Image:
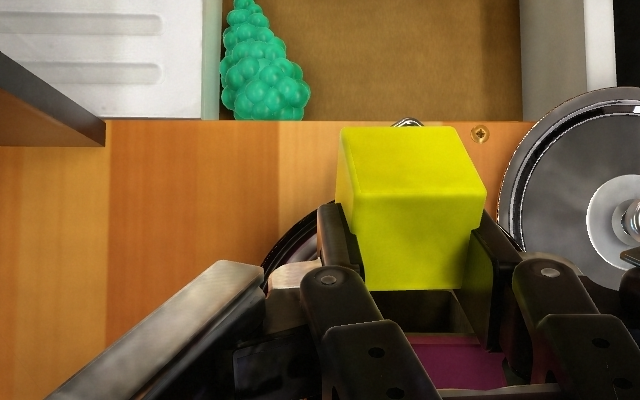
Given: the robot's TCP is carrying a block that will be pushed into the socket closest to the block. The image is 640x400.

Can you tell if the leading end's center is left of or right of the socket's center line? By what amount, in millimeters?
3.1 mm left

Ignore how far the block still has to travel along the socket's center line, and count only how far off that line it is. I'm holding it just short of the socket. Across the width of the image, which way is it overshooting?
To the left.

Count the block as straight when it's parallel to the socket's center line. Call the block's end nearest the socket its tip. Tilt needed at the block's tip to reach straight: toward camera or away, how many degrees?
Toward, 24°

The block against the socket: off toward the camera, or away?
toward the camera

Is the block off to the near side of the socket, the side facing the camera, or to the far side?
near

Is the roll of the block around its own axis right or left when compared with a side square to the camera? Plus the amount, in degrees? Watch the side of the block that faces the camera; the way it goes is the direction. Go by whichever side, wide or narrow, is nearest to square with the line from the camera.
16 deg right

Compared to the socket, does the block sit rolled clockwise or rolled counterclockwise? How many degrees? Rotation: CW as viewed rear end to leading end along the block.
4 deg counterclockwise

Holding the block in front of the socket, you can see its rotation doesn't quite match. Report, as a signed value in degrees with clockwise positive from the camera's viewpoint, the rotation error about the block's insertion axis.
-4 degrees

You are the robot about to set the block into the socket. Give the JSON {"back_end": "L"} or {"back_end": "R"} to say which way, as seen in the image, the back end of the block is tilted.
{"back_end": "R"}

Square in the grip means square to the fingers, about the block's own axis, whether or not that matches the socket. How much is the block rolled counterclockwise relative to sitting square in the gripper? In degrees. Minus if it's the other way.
1

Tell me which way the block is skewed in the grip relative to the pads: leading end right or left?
Left
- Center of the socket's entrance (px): (404, 309)
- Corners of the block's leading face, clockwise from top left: (332, 219), (438, 217), (466, 291), (345, 294)
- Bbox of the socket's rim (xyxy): [341, 289, 479, 333]
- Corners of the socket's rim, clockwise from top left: (341, 289), (450, 290), (479, 333), (350, 332)
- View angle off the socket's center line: 70 deg
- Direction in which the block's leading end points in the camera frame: [-0.05, 0.81, 0.58]
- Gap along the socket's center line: 17.4 mm
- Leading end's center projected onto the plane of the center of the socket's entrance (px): (392, 317)
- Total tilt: 24 deg
